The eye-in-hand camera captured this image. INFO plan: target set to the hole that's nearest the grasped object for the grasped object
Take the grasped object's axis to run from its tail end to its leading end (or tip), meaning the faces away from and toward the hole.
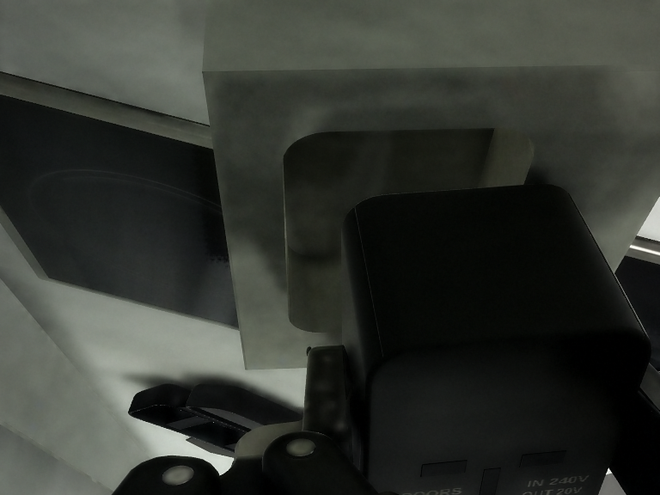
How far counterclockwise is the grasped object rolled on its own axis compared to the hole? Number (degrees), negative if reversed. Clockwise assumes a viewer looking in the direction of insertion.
1
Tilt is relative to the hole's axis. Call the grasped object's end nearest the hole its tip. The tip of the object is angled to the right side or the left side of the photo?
It is angled to the left side.
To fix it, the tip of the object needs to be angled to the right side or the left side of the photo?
It needs to be angled to the right side.
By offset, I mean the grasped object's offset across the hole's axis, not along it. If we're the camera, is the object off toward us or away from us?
away from us
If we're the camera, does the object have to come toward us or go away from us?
toward us
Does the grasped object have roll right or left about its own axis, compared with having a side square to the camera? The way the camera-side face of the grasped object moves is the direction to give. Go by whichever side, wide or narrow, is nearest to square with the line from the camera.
right
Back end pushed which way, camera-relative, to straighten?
Away from the camera.
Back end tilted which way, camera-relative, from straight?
Toward the camera.
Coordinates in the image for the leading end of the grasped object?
(445, 320)
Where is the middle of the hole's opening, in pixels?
(394, 248)
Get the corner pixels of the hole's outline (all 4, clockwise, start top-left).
(280, 132), (544, 127), (472, 327), (288, 333)
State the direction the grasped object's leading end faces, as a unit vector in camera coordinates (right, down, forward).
[-0.10, -0.65, 0.75]
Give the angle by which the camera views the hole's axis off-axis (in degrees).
56
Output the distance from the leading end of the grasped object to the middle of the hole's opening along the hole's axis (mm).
13
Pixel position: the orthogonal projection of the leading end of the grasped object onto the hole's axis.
(400, 298)
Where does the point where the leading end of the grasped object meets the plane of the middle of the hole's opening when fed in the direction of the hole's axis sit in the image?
(438, 271)
